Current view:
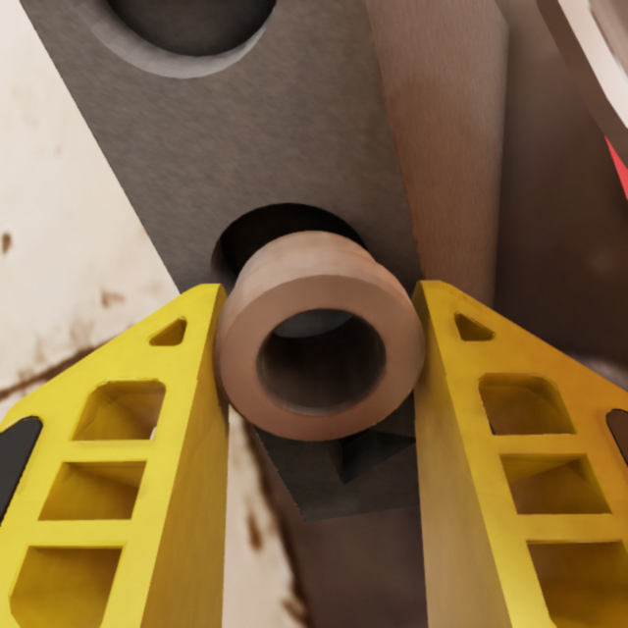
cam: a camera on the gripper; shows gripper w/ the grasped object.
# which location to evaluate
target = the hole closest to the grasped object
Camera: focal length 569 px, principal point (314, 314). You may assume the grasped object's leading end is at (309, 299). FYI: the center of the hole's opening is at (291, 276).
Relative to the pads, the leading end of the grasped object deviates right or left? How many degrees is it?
6° left

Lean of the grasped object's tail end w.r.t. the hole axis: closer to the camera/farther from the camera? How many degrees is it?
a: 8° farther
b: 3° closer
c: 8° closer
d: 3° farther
c

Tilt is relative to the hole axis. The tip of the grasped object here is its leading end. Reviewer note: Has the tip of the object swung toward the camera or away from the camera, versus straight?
The tip has swung 8° away from the camera.

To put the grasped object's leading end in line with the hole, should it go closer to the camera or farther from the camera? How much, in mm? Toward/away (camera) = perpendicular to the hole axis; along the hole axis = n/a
0.8 mm closer

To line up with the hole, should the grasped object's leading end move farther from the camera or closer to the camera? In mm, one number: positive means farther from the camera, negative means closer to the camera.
-0.8

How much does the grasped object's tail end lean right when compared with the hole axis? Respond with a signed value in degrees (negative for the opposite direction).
6

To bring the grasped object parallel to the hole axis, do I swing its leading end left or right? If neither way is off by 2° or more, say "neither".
right

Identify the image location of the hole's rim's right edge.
(371, 281)

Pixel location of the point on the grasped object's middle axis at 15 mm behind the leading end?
(317, 341)

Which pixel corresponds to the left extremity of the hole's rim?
(210, 271)

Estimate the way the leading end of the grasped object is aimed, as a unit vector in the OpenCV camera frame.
[-0.10, -0.50, 0.86]

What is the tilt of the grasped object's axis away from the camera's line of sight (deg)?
29

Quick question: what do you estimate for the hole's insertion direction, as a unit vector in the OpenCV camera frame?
[0.02, -0.62, 0.79]

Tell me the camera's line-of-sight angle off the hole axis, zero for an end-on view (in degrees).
35

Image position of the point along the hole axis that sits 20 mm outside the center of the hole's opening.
(286, 340)

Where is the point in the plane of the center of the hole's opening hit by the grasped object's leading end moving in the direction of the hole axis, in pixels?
(310, 280)

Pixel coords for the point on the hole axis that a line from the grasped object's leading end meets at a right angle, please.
(289, 295)

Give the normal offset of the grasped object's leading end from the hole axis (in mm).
4.0
